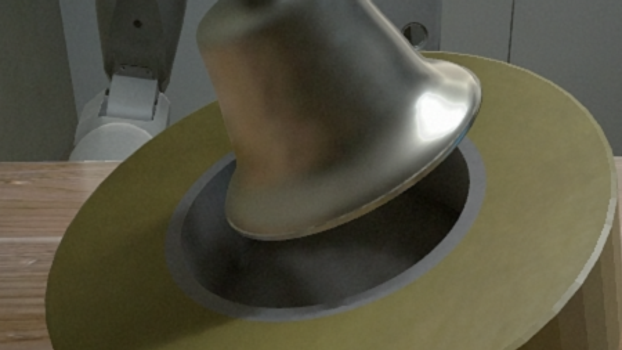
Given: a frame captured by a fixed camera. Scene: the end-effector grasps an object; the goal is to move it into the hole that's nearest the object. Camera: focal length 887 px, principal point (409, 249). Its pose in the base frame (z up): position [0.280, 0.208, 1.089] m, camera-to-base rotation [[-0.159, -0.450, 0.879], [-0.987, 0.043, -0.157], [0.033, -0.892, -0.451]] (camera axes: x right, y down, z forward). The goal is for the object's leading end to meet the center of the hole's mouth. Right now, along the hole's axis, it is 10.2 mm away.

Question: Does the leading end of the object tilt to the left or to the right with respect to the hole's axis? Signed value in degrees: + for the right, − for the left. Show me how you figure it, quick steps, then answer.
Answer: Leading end at (352, 148)
30 mm back along its center line: (299, 54)
If it were straight, that would be at (323, 53)
The difference has a component of 23.3 px to the left
At about 3.93 px/mm, that's 23.3 / 3.93 = 5.9 mm
Its tail end leans asin(5.9 / 30) = 11° that way, so its leading end points to the right
Answer: 11

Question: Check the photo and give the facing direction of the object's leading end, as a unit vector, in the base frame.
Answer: [0.05, -0.47, -0.88]

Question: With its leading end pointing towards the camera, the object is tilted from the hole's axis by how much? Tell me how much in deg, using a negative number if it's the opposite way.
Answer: 10

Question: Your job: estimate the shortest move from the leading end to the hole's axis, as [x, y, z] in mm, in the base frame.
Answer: [-5.0, 11.1, -4.3]

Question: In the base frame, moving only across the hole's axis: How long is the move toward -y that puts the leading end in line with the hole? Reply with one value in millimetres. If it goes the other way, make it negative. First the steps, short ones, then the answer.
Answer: Move to the right ≈ -12.0 mm, along [0.03, -0.96, 0.28]
Move further from the camera ≈ -4.7 mm, along [0.98, 0.09, 0.19]
y: -12.0 × -0.96 + -4.7 × 0.09 = 11.1 mm
Answer: -11.1

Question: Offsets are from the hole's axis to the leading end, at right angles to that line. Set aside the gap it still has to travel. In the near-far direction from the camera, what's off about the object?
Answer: It's too far from the camera.

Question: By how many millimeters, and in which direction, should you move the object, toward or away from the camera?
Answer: 4.7 mm toward the camera

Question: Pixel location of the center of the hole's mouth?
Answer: (323, 200)

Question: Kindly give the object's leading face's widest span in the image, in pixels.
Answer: 286

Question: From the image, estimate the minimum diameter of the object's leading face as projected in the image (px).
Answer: 116

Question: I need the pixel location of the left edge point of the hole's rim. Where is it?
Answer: (180, 246)

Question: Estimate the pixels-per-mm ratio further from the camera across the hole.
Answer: 2.1

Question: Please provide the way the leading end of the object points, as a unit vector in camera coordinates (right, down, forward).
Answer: [0.42, 0.75, 0.51]

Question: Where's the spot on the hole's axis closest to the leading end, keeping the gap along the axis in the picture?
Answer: (313, 171)

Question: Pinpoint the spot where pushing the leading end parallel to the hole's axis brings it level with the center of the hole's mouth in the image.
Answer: (361, 178)
